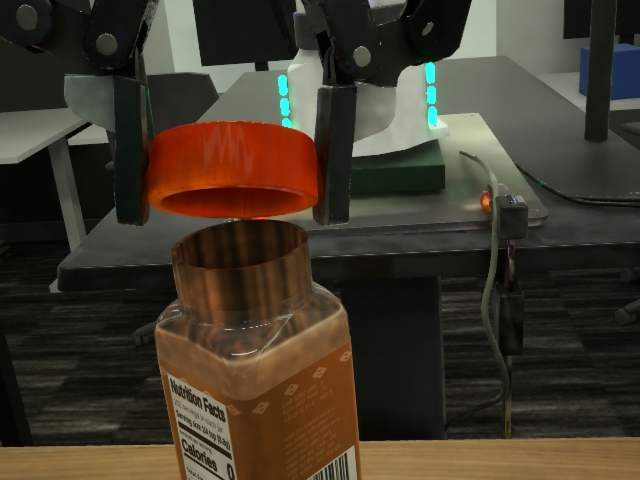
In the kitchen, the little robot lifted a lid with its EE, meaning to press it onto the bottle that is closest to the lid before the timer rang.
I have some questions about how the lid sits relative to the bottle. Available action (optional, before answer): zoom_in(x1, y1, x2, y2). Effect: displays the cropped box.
zoom_in(100, 70, 360, 330)
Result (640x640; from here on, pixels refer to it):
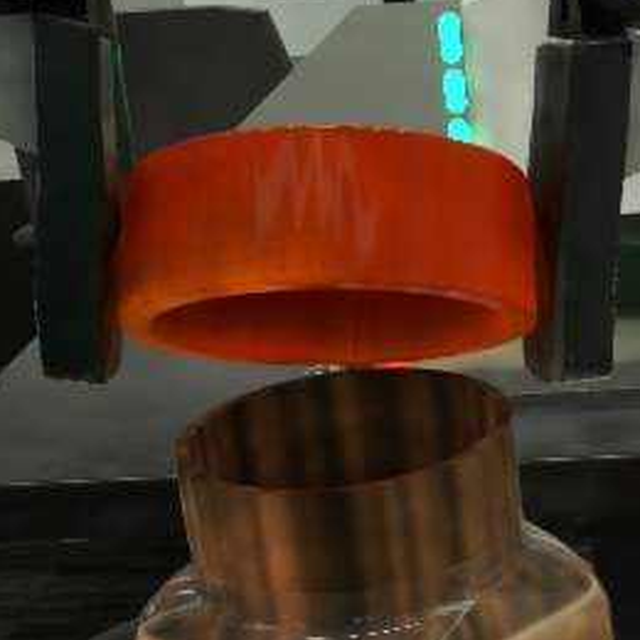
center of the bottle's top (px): x=343, y=425
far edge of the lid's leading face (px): x=324, y=366
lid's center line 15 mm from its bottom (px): x=329, y=193
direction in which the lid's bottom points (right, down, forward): [0.03, 0.99, -0.15]
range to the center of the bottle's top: 20.5 cm
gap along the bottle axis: 11.2 mm
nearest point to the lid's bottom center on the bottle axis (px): x=331, y=328
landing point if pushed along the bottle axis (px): x=344, y=425
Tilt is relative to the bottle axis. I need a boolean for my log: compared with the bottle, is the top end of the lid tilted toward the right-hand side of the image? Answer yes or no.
yes
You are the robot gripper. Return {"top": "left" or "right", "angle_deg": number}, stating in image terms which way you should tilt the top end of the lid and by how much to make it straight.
{"top": "left", "angle_deg": 7}
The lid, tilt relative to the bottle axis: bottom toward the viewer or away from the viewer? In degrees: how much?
toward, 29 degrees
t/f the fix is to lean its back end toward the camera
true
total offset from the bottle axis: 0.1 mm
